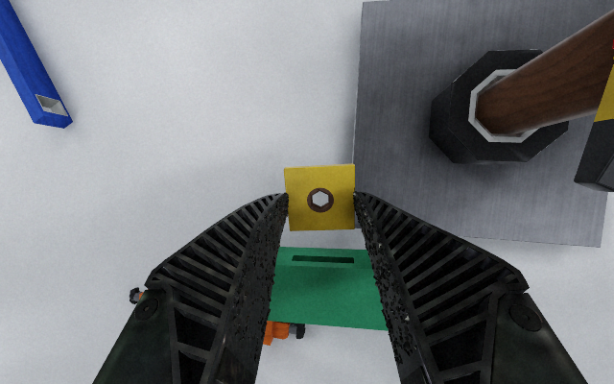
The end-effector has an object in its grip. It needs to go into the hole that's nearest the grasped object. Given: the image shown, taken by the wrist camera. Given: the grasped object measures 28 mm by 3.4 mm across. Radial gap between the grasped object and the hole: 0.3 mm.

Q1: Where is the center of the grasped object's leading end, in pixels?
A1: (321, 228)

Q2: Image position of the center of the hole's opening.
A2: (322, 259)

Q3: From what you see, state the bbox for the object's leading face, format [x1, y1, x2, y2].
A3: [289, 226, 354, 231]

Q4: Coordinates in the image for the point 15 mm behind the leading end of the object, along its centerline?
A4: (320, 196)

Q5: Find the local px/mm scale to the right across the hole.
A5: 2.2

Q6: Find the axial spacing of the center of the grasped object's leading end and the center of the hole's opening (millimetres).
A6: 16.6

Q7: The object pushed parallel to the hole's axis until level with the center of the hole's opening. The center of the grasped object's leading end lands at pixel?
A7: (323, 259)

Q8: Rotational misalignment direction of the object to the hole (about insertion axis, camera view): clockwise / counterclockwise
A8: counterclockwise

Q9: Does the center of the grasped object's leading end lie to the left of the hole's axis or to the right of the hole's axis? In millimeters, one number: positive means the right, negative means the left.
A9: 0.2

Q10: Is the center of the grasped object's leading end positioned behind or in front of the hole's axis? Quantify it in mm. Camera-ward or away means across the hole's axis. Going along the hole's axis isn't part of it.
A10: 0.2 mm in front

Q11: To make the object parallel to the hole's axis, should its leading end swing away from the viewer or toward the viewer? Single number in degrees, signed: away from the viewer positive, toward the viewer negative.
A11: 3

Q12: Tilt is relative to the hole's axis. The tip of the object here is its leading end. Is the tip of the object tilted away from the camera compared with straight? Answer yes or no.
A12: no
